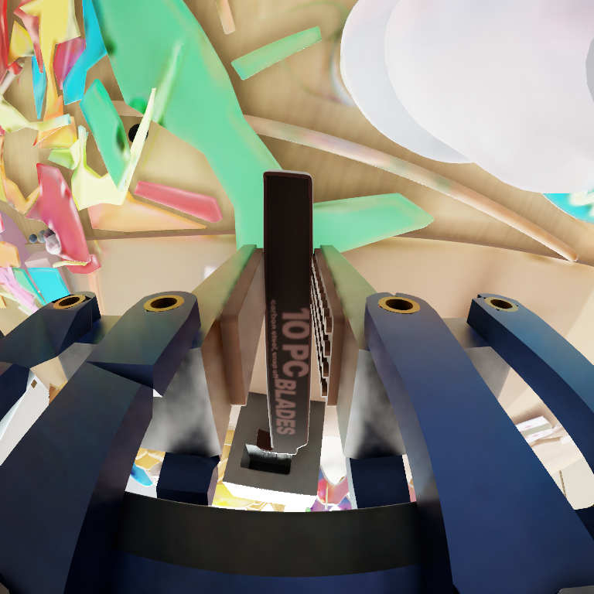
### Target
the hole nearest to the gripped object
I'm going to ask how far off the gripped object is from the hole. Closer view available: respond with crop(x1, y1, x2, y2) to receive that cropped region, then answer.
crop(120, 270, 380, 530)
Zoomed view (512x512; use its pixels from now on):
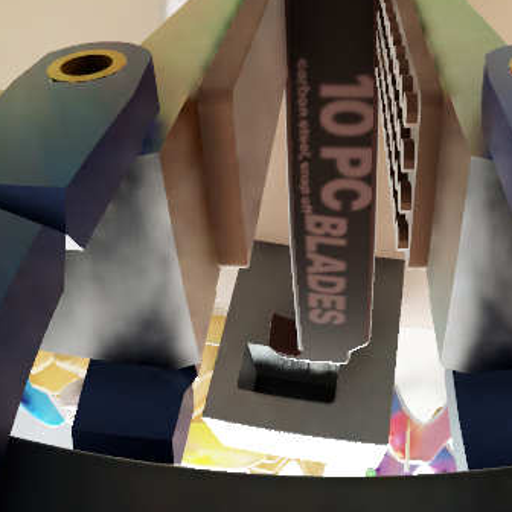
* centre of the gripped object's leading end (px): [320, 347]
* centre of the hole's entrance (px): [288, 373]
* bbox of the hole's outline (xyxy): [236, 342, 340, 404]
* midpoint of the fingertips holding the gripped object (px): [331, 16]
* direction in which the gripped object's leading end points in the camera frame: [-0.02, 0.89, 0.46]
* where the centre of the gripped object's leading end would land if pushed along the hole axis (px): [321, 373]
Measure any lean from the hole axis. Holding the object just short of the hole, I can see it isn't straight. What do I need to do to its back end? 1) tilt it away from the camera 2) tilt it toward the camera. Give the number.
2
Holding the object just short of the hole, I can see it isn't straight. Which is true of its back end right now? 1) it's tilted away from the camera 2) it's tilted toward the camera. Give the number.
1
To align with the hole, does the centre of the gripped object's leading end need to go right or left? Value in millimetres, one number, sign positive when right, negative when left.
-10
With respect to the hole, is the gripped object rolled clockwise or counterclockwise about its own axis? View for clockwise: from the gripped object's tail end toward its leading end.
counterclockwise
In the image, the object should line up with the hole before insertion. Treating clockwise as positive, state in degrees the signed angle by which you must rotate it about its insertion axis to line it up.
+6°
